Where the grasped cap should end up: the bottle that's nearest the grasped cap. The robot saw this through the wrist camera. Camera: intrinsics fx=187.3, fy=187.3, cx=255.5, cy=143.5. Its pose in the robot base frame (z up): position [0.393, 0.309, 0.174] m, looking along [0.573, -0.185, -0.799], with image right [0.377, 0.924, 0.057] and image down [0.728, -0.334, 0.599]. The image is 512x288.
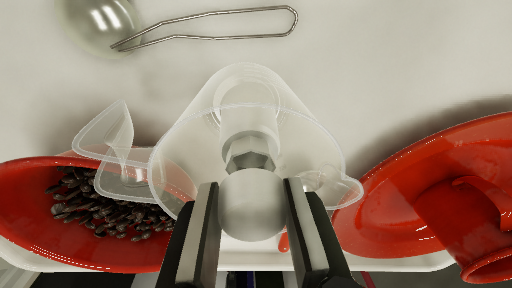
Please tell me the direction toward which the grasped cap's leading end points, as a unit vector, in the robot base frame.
[0.07, -0.02, -1.00]
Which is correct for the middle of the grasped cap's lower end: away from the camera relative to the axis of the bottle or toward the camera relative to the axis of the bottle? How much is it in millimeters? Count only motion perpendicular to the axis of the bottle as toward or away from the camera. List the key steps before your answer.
Leading end at [252, 194], bottle at [250, 168]
Gap along the axis ≈ 14.2 mm
Pushed straight on, it lands at [251, 172]
Its miss has a component of 4.1 px away from the camera
Scale that way ≈ 1.36 px/mm
Offset = 4.1 / 1.36 = 3.0 mm
Answer: away, 3.0 mm
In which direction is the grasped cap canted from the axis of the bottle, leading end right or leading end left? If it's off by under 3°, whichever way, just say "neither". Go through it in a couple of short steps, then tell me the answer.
Leading end at [252, 194]
10 mm back along its center line: [253, 212]
If it were straight, that would be at [253, 213]
The difference has a component of 0.3 px left
At about 2.35 px/mm, that's 0.3 / 2.35 = 0.1 mm
Its rear end leans asin(0.1 / 10) = 1° that way, so its leading end points right
Answer: neither
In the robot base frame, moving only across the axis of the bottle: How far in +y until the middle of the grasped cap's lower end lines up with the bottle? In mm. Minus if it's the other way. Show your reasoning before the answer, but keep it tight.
Move right ≈ -0.1 mm, along [0.36, 0.93, 0.00]
Move away from the camera ≈ -3.0 mm, along [0.93, -0.36, 0.00]
y: -0.1 × 0.93 + -3.0 × -0.36 = 1.0 mm
Answer: 1.0
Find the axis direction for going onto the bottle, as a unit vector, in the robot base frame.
[0.00, 0.00, -1.00]
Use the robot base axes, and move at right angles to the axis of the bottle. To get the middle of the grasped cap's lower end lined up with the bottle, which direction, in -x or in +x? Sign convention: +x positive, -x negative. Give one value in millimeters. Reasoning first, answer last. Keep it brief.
Move right ≈ -0.1 mm, along [0.36, 0.93, 0.00]
Move away from the camera ≈ -3.0 mm, along [0.93, -0.36, 0.00]
x: -0.1 × 0.36 + -3.0 × 0.93 = -2.8 mm
Answer: -2.8
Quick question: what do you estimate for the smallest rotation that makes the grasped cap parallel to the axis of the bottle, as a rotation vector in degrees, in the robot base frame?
[1, 4, 0]
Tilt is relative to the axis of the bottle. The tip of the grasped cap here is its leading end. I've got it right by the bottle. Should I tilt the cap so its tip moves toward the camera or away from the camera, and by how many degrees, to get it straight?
Tip toward the camera, 4°
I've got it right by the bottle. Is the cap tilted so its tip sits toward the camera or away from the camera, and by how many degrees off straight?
Tip away from the camera, 4°
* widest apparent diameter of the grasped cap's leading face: 69 px
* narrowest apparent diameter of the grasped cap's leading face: 48 px
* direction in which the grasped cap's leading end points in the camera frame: [-0.04, -0.54, 0.84]
